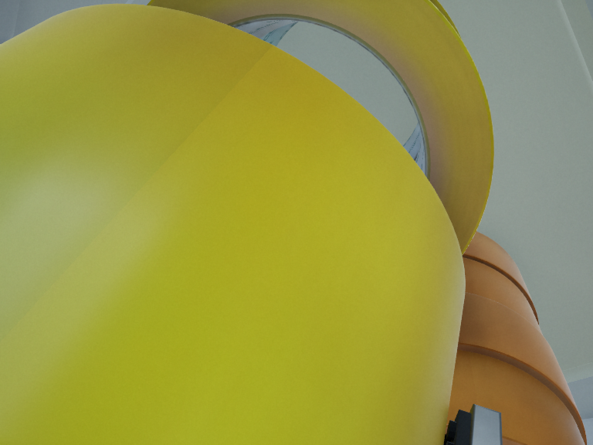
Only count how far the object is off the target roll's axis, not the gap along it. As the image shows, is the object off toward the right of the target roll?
No

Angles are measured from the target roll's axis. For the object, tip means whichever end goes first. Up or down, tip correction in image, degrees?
Down 20.8°

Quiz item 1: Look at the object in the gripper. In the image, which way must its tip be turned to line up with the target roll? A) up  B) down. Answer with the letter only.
B

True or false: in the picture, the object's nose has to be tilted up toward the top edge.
False

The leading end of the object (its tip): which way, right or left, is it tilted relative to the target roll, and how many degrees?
Right, 8.6°

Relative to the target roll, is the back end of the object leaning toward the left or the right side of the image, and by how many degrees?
Toward the left side, 8.6 degrees

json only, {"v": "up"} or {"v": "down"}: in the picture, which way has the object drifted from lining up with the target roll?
{"v": "down"}

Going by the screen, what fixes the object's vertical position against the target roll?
Bring it higher

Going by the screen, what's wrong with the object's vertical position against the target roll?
It's low
